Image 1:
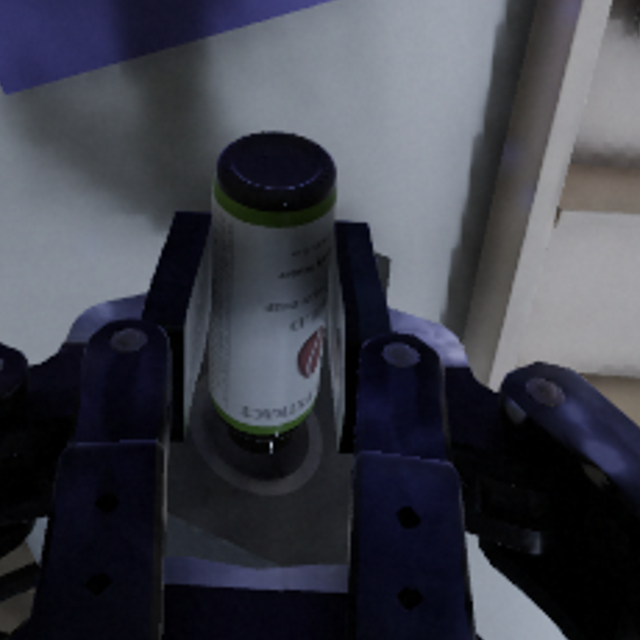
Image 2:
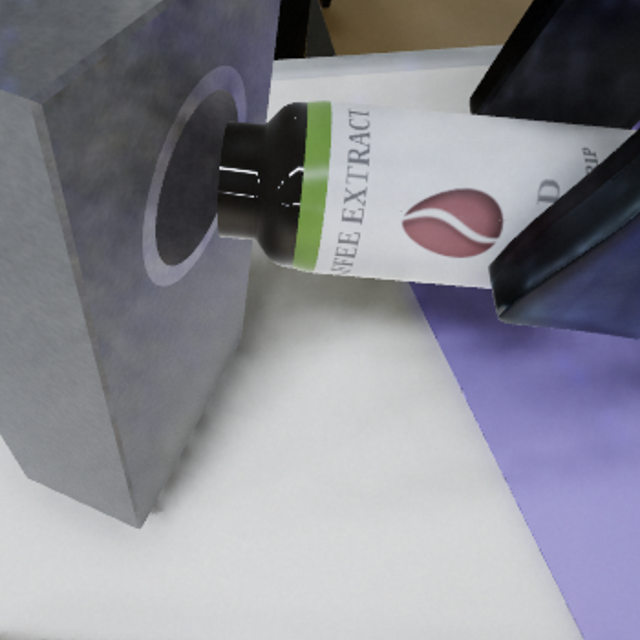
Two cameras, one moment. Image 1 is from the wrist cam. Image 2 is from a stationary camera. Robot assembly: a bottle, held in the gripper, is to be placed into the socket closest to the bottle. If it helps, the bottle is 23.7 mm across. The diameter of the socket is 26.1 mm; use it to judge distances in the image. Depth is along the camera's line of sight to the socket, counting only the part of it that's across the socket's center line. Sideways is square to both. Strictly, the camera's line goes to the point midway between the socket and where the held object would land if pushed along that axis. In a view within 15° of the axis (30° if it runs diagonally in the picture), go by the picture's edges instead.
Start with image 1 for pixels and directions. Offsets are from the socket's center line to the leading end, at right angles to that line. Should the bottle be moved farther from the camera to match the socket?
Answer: Yes
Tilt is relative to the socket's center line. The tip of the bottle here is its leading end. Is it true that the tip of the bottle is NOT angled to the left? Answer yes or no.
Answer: yes
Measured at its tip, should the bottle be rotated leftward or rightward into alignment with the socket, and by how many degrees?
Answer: Leftward, 17°
